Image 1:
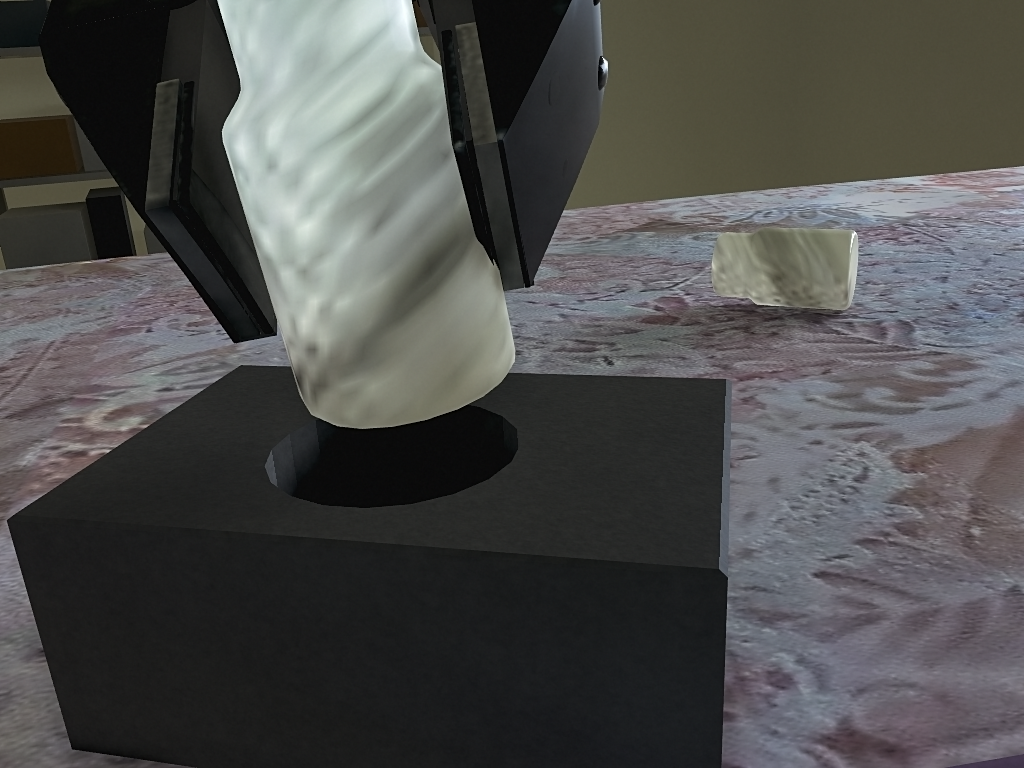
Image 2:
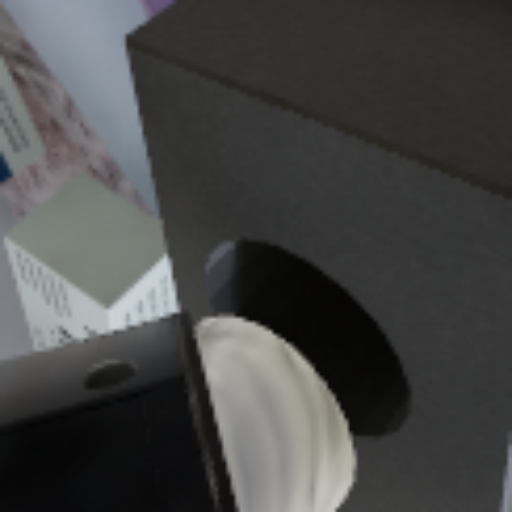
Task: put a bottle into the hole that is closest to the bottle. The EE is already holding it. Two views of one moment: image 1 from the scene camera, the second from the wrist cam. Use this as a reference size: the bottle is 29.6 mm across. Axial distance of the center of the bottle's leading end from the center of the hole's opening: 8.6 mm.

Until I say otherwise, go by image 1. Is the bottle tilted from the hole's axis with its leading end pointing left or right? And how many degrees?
right, 8°
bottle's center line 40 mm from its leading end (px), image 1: (338, 88)
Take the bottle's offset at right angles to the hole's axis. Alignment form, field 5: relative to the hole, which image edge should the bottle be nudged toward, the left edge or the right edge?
Left edge
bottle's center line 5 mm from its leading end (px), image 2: (251, 424)
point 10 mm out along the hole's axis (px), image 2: (258, 390)
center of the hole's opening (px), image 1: (394, 447)
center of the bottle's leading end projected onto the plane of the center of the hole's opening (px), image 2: (311, 359)
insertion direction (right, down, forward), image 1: [0.05, 0.94, 0.35]
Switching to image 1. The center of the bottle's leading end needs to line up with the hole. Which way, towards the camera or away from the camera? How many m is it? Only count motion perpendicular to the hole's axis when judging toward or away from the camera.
towards, 0.0004 m
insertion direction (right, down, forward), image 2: [0.62, -0.52, 0.58]
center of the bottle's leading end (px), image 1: (413, 386)
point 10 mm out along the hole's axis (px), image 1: (387, 380)
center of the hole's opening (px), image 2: (301, 340)
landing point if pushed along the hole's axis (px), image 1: (418, 443)
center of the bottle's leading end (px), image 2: (275, 402)
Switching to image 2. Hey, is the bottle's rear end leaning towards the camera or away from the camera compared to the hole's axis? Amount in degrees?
towards, 5°
